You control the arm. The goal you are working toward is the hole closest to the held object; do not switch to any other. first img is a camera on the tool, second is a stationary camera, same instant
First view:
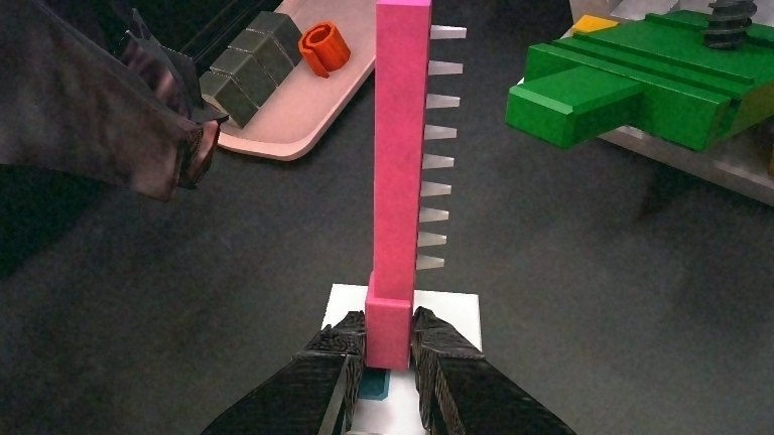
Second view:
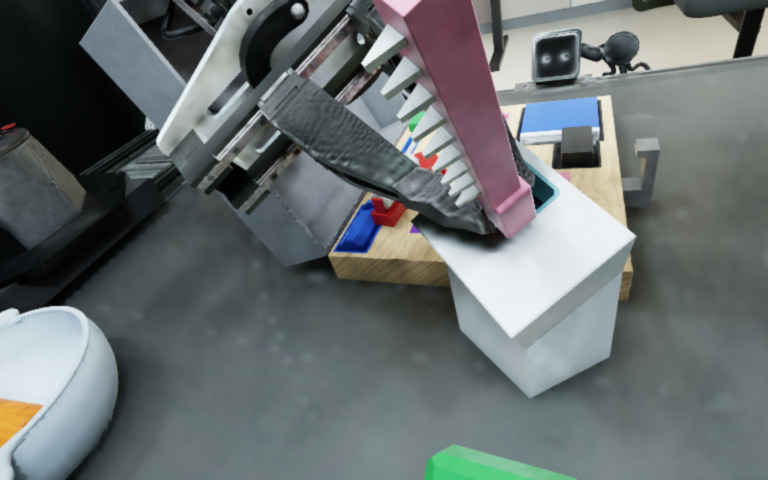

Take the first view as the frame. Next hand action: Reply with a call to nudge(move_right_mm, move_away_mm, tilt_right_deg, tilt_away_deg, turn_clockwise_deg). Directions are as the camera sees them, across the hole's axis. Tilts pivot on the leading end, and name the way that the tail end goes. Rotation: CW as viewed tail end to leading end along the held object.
nudge(-8.7, -3.8, 0, -1, -1)

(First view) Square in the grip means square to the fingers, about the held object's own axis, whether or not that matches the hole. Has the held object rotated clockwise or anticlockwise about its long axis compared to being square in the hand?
clockwise

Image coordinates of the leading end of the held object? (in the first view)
[389, 351]

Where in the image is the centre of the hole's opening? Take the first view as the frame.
[357, 367]

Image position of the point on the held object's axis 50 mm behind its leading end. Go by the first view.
[393, 199]

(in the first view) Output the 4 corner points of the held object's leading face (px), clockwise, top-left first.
[371, 332], [411, 336], [408, 373], [364, 368]

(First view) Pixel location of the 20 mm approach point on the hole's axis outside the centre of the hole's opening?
[357, 314]

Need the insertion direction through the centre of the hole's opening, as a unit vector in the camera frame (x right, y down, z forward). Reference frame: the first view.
[-0.02, 0.83, 0.56]

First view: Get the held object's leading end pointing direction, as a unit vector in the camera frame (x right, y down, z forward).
[-0.02, 0.84, 0.54]

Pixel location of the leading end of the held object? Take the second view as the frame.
[509, 214]

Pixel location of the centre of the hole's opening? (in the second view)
[519, 191]

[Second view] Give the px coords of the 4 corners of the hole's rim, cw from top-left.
[484, 191], [519, 160], [557, 192], [519, 224]

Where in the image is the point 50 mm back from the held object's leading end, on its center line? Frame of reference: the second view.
[480, 138]

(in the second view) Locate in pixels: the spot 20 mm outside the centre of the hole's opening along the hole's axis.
[511, 164]

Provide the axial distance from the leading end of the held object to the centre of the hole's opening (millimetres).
2.2 mm

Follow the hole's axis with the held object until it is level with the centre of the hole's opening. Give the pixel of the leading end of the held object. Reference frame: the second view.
[510, 216]

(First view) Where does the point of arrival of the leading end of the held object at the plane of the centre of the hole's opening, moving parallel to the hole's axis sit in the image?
[388, 357]

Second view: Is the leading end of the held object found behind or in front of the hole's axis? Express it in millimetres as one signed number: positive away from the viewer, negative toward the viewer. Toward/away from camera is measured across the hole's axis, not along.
-7.7

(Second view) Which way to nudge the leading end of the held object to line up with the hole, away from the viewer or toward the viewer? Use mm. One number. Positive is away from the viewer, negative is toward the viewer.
7.7
